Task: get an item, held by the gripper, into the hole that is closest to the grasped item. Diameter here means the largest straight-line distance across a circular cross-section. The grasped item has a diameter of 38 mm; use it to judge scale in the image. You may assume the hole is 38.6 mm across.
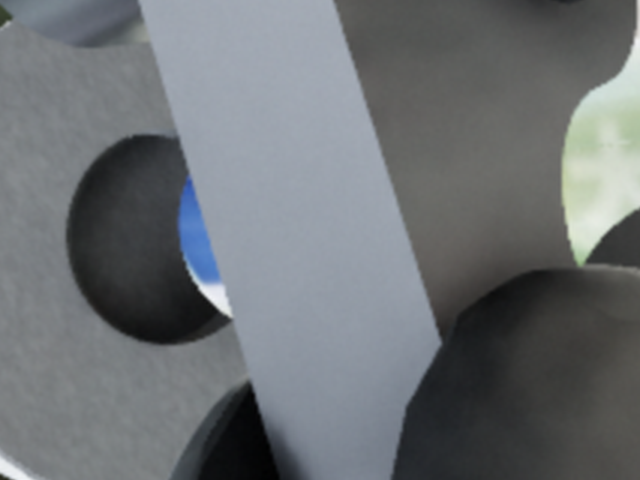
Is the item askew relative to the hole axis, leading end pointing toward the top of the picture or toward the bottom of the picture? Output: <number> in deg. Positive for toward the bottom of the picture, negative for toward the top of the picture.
-2
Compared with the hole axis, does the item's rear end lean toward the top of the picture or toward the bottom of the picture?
Down
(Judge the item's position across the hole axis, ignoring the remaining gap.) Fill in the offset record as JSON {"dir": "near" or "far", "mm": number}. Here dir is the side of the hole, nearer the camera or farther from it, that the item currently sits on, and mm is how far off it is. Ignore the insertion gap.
{"dir": "far", "mm": 18}
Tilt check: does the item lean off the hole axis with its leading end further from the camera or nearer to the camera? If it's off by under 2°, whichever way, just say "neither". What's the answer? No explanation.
neither
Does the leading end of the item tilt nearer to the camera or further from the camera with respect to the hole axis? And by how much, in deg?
1° nearer
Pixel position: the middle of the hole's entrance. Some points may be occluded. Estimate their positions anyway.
(170, 234)
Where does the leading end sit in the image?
(272, 222)
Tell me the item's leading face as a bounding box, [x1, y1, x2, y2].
[175, 118, 364, 328]
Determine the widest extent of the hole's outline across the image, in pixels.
218
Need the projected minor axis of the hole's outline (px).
202
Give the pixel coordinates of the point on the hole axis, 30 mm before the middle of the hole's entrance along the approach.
(234, 224)
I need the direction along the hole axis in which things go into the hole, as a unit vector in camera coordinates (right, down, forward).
[-0.42, 0.19, 0.89]
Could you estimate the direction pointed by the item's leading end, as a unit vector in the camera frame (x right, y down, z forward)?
[-0.44, 0.16, 0.88]
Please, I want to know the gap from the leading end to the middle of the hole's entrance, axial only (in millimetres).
5
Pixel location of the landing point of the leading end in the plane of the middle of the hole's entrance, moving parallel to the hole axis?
(262, 224)
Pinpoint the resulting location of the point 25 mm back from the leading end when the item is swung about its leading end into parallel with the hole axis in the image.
(332, 213)
